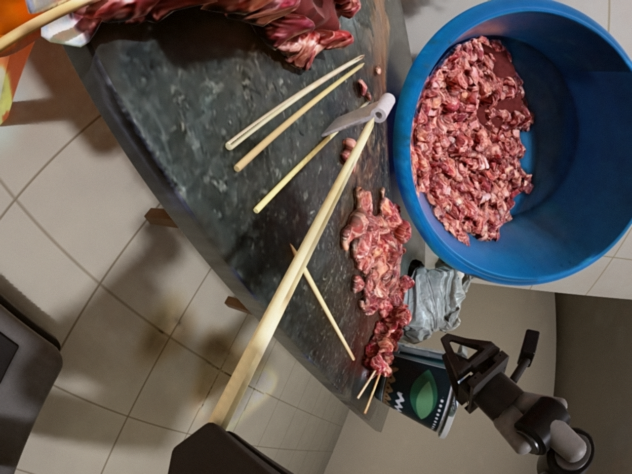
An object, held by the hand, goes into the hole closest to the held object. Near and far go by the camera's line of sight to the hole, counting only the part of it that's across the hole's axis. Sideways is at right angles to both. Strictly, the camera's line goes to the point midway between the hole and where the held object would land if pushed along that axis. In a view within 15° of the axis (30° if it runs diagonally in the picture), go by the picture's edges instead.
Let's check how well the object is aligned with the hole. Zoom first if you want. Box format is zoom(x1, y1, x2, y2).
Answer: zoom(320, 70, 420, 170)
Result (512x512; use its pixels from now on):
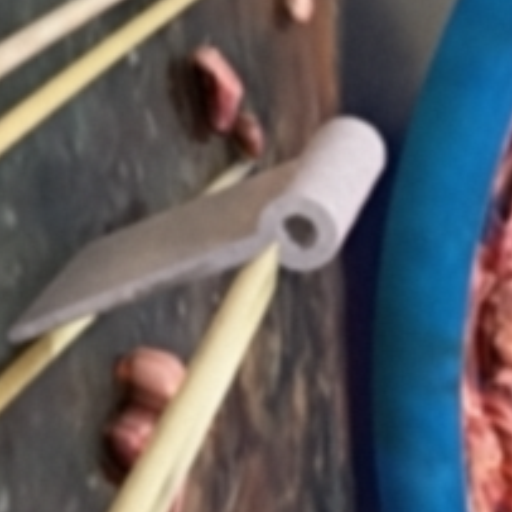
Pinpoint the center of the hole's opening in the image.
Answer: (298, 232)
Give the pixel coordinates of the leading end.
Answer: (276, 243)
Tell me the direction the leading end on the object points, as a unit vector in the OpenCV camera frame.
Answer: [0.33, -0.66, 0.67]
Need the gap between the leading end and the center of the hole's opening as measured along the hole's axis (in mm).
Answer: 7.5
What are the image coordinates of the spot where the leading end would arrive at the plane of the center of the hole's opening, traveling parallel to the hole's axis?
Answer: (288, 224)
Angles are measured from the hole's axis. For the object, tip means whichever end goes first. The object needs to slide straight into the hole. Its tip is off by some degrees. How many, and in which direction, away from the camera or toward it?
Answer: 4 degrees, away from the camera.
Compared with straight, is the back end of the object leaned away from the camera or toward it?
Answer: Toward the camera
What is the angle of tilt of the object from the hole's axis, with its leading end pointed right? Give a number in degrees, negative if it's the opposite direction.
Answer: -2
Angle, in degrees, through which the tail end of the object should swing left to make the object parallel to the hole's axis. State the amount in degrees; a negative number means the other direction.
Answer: +2
